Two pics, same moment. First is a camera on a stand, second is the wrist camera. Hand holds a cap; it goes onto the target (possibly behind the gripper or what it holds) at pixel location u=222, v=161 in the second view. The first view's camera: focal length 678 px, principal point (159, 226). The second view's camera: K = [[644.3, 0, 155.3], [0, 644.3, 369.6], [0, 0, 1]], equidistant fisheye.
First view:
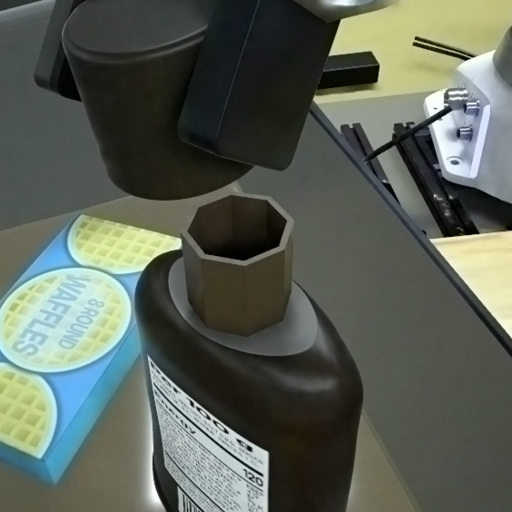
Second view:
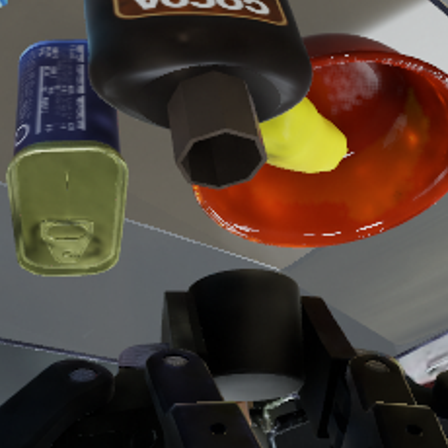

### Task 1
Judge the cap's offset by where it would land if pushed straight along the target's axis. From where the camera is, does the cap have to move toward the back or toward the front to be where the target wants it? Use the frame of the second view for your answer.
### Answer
front
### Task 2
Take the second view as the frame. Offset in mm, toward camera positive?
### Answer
-16 mm
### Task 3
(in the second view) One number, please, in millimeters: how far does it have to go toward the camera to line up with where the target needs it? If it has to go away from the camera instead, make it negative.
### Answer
+16 mm
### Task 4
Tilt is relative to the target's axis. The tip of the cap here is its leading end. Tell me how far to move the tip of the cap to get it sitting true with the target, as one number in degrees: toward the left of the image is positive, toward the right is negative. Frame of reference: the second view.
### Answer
7°
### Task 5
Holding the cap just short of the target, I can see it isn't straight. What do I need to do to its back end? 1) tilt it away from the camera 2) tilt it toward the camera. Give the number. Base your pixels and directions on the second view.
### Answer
2
